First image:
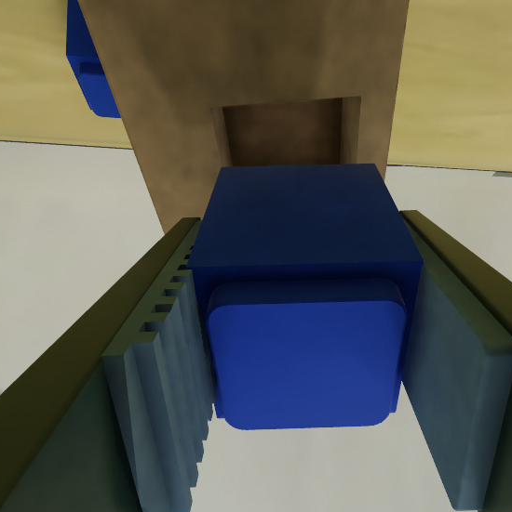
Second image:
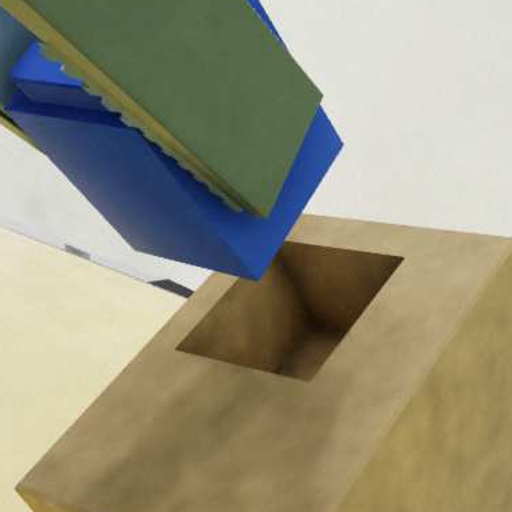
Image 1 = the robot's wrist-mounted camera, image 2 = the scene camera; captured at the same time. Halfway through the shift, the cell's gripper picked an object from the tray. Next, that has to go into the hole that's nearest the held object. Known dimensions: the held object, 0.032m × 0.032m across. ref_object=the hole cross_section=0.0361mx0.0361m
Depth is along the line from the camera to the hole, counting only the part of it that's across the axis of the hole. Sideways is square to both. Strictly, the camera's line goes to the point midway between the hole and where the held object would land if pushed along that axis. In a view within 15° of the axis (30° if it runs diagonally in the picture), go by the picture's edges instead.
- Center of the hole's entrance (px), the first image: (290, 168)
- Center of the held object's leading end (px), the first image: (299, 233)
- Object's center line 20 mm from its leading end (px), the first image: (302, 283)
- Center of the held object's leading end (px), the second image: (238, 198)
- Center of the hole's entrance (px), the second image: (289, 303)
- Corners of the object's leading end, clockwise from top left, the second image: (220, 127), (345, 144), (258, 282), (134, 251)
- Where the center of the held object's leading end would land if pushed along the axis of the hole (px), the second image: (289, 303)
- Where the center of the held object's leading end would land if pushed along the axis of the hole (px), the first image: (290, 168)
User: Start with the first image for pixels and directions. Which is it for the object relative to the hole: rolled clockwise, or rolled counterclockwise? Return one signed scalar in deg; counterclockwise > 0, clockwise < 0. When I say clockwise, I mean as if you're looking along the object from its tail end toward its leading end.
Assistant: -2
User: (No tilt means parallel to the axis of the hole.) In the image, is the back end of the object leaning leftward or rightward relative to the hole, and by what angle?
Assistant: Leftward, 2°
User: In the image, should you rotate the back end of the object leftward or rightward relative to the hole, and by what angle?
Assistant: Rightward, 2°
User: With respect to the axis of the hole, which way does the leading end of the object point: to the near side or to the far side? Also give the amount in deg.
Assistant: Far side, 13 degrees
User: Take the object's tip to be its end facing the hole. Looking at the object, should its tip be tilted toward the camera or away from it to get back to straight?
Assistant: toward
